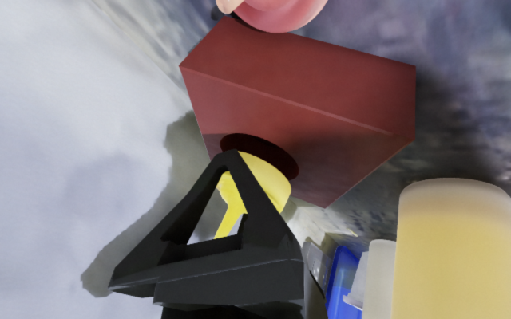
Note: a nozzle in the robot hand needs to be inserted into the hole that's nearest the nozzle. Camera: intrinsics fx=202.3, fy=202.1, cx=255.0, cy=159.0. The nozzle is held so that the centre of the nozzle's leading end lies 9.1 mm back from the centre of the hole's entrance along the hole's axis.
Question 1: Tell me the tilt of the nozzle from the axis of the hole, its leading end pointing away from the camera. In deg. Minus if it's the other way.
1
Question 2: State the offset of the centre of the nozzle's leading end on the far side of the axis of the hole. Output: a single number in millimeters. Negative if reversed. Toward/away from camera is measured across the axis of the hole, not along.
6.7
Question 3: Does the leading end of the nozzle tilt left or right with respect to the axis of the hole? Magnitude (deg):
Right, 5 deg
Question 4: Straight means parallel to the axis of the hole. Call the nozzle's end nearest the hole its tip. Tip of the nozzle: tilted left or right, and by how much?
Right by 5°
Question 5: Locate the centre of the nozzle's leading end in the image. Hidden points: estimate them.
[254, 175]
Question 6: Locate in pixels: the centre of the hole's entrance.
[258, 160]
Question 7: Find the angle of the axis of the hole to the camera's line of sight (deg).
63 deg
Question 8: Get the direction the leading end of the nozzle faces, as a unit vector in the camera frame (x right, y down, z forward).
[0.44, -0.76, 0.48]
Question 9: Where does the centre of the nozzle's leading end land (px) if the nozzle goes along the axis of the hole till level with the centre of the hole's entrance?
[258, 165]
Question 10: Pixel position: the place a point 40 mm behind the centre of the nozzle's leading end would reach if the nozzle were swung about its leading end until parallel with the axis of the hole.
[230, 229]
